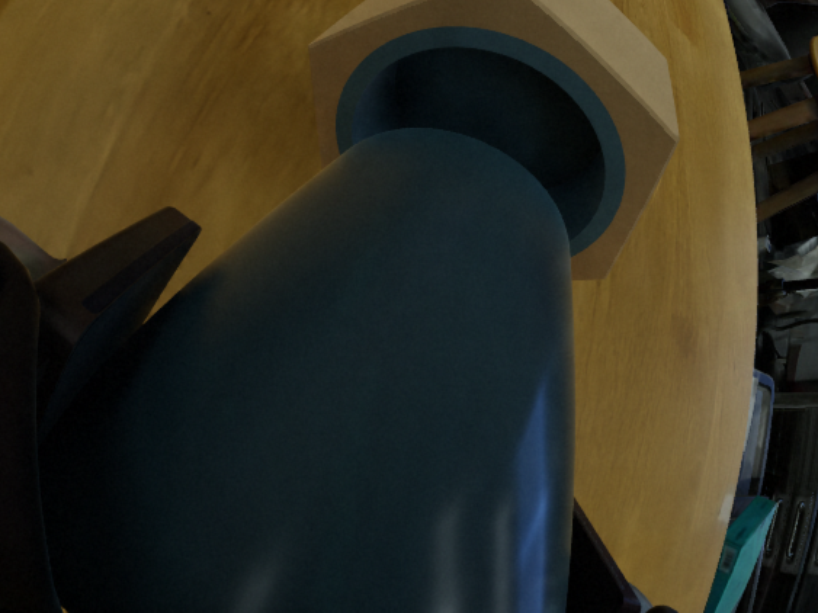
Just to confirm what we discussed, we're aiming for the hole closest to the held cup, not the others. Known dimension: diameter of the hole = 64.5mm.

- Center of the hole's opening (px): (471, 168)
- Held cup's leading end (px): (441, 238)
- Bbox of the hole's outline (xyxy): [351, 46, 604, 259]
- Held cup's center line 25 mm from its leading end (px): (401, 327)
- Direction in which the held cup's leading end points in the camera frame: [0.33, -0.67, 0.66]
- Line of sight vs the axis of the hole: 41 deg
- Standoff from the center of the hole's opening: 23.2 mm
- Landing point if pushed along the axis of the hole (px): (470, 172)
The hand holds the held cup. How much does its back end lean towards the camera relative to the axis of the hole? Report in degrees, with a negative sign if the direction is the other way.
6
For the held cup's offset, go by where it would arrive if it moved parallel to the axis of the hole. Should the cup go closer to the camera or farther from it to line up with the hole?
Closer
